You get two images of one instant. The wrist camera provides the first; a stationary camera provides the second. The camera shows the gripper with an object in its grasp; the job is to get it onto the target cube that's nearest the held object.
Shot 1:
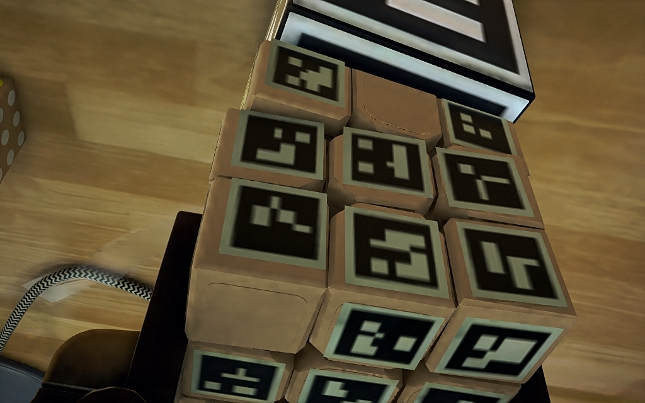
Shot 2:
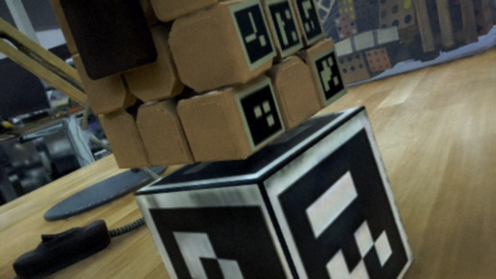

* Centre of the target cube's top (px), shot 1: (364, 145)
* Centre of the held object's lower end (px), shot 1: (348, 173)
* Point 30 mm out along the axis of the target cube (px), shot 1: (358, 245)
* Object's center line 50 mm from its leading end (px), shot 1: (340, 362)
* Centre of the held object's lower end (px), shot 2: (235, 132)
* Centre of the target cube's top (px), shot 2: (248, 148)
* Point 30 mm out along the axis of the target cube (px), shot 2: (214, 58)
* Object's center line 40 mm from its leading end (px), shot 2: (195, 10)
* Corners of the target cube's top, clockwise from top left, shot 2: (130, 193), (242, 131), (366, 104), (258, 179)
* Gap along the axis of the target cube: 5.9 mm
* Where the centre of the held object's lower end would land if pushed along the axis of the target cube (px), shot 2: (241, 148)
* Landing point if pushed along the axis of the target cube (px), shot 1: (350, 156)

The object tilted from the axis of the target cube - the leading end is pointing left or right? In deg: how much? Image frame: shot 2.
Left, 3 degrees

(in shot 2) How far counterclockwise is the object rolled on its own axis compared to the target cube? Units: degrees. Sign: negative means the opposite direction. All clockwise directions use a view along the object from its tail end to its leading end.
1

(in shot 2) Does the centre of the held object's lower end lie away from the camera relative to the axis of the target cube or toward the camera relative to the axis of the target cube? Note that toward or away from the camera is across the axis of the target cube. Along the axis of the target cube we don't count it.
Away

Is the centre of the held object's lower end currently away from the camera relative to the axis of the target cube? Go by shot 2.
Yes

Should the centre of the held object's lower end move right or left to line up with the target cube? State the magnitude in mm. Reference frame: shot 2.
Right, 2.0 mm

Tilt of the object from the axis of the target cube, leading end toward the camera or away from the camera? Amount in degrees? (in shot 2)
Away, 3 degrees

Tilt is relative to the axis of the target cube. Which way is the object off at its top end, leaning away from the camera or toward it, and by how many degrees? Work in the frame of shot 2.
Toward the camera, 3°
